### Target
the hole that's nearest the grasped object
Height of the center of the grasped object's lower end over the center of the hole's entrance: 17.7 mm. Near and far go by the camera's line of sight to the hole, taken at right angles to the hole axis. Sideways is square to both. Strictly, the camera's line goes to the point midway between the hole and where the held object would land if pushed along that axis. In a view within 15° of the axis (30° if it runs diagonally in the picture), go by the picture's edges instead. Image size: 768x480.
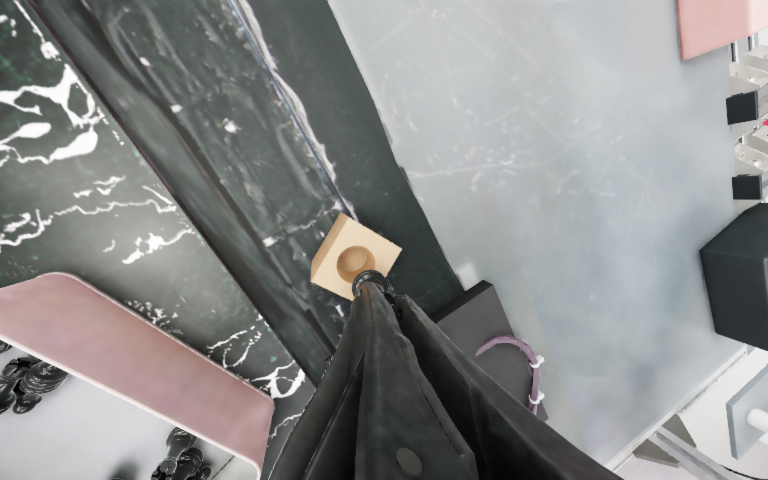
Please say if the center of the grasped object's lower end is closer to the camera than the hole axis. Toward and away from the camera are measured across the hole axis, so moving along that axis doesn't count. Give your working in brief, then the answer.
Leading end at x=369, y=286, hole at x=356, y=264
Gap along the axis ≈ 17.7 mm
Pushed straight in, it lands at x=363, y=276
Its miss has a component of 13.1 px farther from the camera
Scale that way ≈ 1.56 px/mm
Offset = 13.1 / 1.56 = 8.4 mm
Answer: No
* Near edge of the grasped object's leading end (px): x=360, y=271
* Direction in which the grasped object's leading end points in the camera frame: [-0.27, -0.17, 0.95]
